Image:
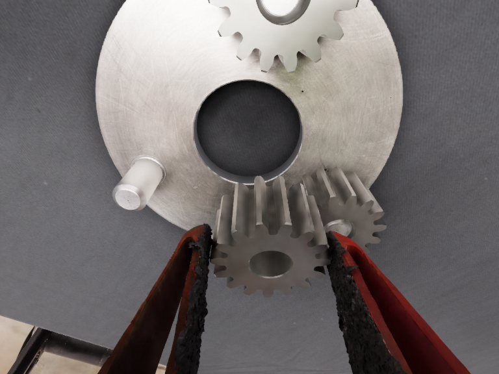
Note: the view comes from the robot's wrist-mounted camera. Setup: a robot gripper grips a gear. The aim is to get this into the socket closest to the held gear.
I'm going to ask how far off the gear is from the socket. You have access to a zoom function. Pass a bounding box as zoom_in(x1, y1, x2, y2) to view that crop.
zoom_in(140, 70, 410, 340)
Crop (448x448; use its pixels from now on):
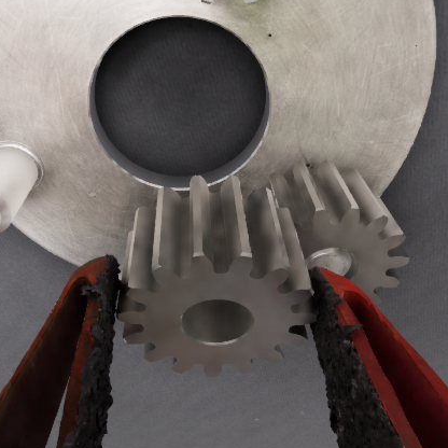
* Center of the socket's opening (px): [179, 112]
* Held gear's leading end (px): [211, 241]
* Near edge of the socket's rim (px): [176, 16]
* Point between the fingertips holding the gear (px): [212, 285]
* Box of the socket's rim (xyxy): [89, 17, 269, 189]
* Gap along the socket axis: 27.5 mm
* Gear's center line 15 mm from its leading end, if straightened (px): [213, 282]
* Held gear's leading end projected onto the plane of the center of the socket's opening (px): [207, 185]
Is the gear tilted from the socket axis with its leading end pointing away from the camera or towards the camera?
Towards
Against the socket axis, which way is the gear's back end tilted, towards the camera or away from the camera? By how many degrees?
5.1° away
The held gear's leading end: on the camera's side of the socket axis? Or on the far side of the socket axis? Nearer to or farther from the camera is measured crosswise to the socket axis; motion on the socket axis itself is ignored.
Far side
